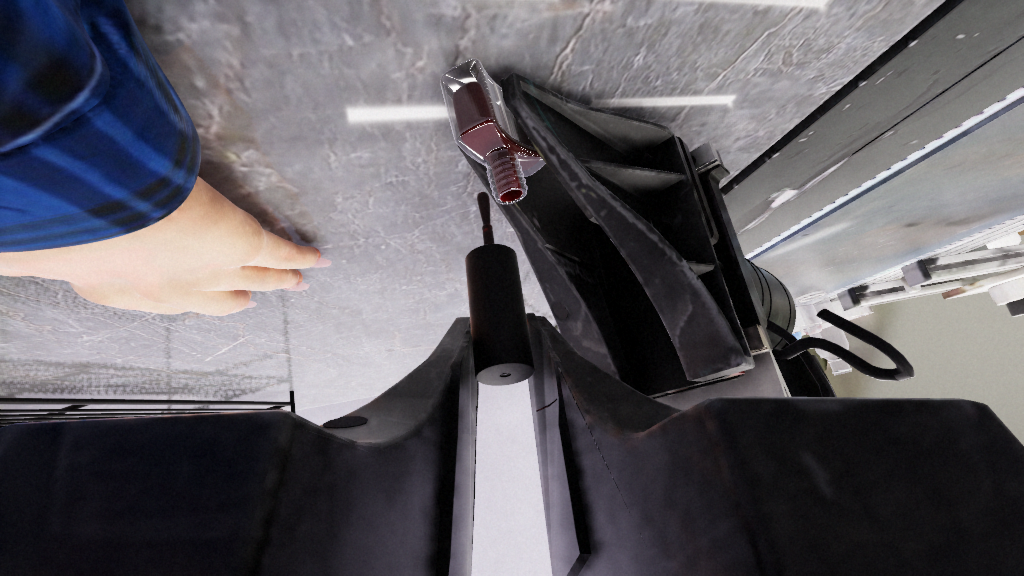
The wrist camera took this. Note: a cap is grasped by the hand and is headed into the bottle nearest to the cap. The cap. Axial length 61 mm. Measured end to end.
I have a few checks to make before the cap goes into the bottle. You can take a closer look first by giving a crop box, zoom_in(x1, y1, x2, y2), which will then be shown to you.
zoom_in(410, 150, 540, 280)
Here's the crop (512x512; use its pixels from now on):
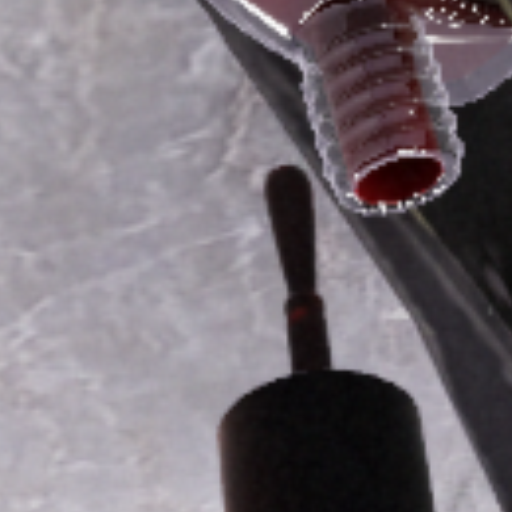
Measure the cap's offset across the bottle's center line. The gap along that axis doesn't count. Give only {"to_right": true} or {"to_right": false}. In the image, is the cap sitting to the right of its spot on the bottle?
{"to_right": false}
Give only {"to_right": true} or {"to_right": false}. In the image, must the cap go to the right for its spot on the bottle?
{"to_right": true}
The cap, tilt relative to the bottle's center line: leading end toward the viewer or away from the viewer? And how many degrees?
away, 14°
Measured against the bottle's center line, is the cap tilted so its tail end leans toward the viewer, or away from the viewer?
toward
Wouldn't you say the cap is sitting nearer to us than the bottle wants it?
Yes
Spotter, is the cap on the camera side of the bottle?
Yes
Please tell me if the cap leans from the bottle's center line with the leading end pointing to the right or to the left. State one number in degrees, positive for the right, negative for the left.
+4
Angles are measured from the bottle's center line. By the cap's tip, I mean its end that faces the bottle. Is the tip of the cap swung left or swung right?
It's swung right.
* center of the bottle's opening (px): [399, 180]
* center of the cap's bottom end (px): [286, 175]
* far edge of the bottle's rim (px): [402, 200]
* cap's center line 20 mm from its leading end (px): [310, 376]
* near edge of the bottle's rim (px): [395, 160]
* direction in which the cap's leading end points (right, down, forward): [-0.12, -0.85, 0.52]
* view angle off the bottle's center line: 63°
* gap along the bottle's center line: 1.3 mm
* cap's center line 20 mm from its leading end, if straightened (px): [338, 403]
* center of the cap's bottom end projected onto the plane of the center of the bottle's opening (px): [283, 161]
